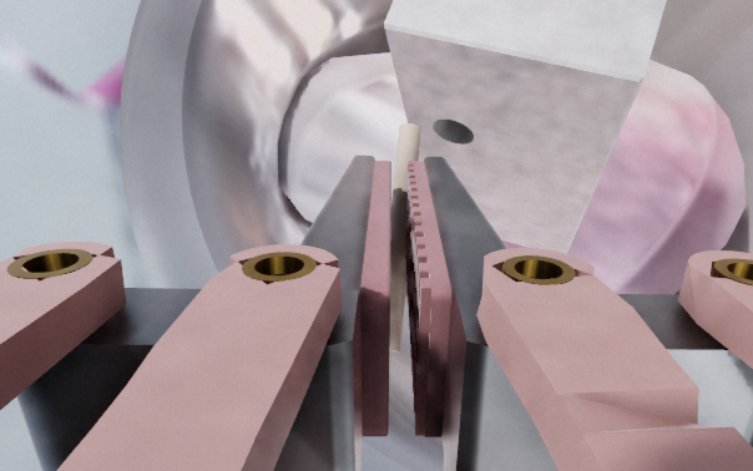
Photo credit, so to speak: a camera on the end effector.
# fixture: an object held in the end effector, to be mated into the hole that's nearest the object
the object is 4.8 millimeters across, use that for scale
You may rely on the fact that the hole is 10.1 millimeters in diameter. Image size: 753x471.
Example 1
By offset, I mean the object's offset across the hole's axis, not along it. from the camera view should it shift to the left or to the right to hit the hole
to the right

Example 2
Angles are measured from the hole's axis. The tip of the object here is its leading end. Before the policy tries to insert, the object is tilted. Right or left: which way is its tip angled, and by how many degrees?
Left, 14.2 degrees

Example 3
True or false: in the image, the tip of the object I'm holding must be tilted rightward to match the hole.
True

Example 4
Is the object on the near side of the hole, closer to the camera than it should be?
Yes

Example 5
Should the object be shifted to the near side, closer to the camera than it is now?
No

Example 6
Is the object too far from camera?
No
